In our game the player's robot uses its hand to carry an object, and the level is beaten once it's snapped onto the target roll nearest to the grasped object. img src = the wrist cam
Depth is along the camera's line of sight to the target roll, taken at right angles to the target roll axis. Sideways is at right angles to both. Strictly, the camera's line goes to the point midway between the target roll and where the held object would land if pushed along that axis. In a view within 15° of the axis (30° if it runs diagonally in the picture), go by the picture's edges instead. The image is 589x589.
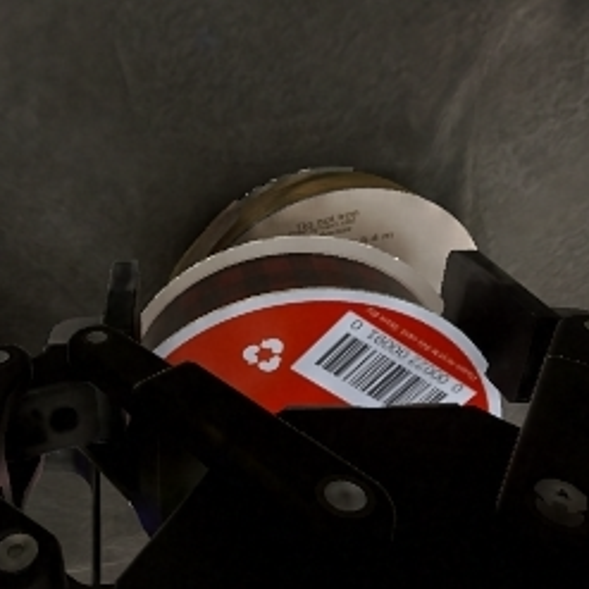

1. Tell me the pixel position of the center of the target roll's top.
(291, 335)

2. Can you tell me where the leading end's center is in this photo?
(284, 385)

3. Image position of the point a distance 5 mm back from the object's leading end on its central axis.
(287, 397)

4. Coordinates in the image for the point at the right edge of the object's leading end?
(455, 331)

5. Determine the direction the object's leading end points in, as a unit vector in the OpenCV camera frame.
[0.02, -0.47, 0.88]

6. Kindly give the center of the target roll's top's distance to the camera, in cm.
20.3 cm

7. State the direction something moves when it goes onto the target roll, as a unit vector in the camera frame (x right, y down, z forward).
[-0.07, -0.52, 0.85]

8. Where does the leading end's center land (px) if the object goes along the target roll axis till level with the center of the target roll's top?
(264, 335)

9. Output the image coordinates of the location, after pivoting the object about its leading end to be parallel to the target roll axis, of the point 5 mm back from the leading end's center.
(289, 397)

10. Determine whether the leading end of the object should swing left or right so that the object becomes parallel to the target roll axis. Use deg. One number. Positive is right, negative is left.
-4

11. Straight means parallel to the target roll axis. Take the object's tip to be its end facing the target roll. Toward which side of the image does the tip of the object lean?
Right

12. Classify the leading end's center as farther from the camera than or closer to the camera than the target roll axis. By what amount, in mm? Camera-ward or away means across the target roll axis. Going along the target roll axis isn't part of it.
closer, 4 mm

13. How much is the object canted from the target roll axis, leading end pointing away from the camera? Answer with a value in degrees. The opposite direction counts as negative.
5
